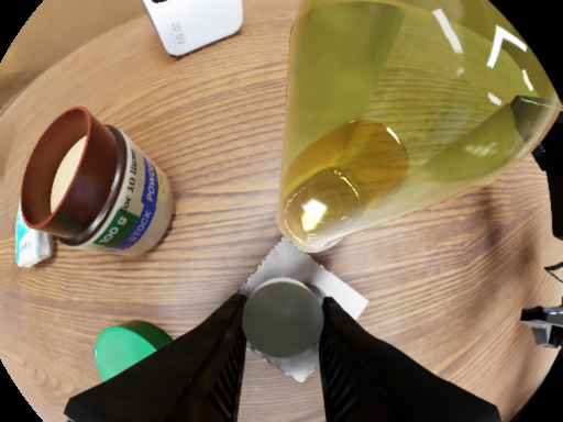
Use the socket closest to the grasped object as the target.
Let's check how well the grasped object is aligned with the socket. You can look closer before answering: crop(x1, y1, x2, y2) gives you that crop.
crop(160, 210, 360, 410)
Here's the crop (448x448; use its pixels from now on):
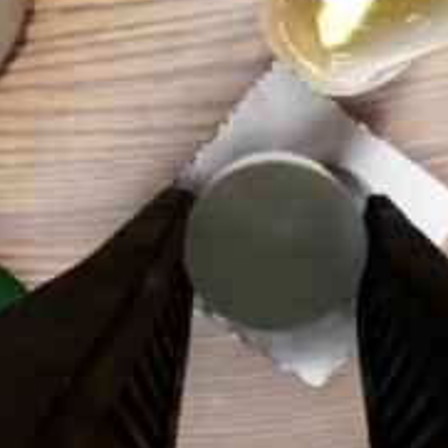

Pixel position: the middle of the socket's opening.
(305, 239)

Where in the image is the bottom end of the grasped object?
(274, 228)

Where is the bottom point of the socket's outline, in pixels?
(304, 314)

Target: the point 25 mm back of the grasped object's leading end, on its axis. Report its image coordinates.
(275, 257)

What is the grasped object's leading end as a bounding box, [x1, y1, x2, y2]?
[195, 152, 352, 299]

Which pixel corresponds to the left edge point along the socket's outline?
(220, 239)

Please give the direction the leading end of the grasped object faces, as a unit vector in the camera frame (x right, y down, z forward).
[0.00, 0.25, 0.97]

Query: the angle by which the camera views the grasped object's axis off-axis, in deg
12°

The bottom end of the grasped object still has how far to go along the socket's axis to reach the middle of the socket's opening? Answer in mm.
Unclear when looking along the axis: roughly 0 to 4 mm. A side view would settle it.

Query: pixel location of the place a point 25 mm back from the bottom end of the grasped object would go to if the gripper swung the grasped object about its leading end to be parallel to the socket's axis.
(277, 257)

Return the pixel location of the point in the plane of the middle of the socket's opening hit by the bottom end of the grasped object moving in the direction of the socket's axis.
(274, 226)

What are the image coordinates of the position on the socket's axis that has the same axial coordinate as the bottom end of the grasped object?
(305, 240)

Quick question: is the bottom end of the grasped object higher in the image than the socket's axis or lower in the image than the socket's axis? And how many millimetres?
higher, 3 mm
